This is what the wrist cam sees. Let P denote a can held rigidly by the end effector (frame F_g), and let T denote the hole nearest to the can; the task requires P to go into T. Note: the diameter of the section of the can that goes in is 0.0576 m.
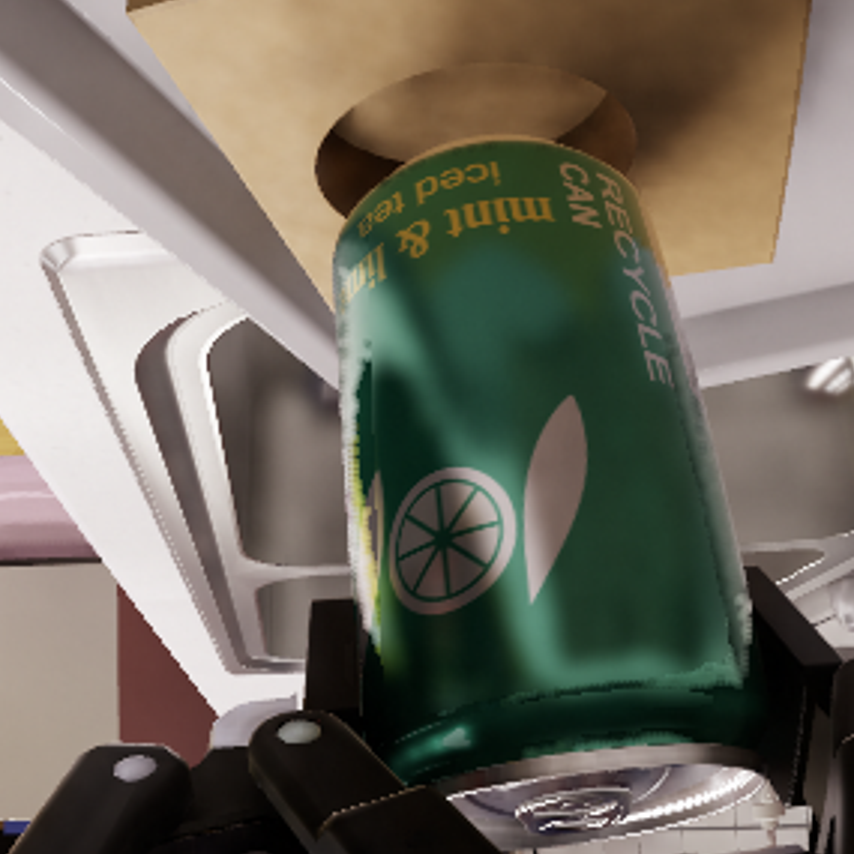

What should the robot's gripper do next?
Tilt the can's back end 2 degrees left and 11 degrees away from the camera, pivoting on its leading end. Shift the can 2.9 mm toward the camera. Then slide it straight in.
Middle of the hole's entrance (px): (477, 164)
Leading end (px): (487, 225)
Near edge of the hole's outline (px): (461, 64)
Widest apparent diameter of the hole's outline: 323 px
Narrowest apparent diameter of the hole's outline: 178 px
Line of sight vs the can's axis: 49 degrees
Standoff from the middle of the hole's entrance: 11.5 mm
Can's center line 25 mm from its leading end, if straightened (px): (504, 349)
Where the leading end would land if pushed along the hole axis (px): (480, 172)
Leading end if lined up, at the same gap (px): (484, 217)
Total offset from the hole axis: 2.9 mm
